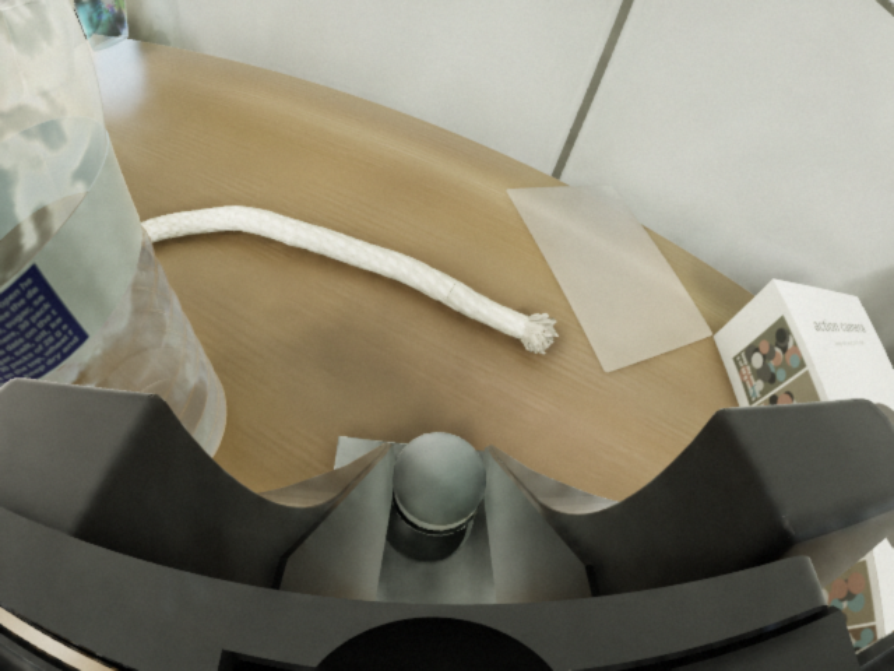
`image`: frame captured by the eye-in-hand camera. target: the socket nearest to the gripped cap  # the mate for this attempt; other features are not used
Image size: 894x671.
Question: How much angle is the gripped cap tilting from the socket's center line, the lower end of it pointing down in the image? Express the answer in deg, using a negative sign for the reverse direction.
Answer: +1
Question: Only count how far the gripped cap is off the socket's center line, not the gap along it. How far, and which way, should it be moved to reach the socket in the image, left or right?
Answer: 2.7 mm left
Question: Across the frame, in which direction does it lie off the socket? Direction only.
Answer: right
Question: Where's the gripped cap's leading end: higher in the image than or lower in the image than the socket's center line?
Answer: higher
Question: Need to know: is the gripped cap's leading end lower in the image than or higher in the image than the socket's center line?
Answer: higher
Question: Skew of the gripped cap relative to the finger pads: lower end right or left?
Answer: left
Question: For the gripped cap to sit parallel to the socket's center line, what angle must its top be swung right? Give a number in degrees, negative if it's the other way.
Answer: +3
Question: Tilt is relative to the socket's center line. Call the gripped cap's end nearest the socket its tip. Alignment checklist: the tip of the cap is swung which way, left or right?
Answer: right
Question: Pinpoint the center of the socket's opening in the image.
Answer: [426, 513]
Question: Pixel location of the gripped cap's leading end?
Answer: [436, 488]
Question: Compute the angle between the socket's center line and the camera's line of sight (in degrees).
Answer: 13
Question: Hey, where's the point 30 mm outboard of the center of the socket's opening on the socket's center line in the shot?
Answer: [442, 493]
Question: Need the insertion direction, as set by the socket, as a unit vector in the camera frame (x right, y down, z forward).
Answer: [-0.17, 0.54, 0.82]
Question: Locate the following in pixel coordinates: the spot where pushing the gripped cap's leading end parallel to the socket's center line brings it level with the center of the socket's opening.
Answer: [435, 490]
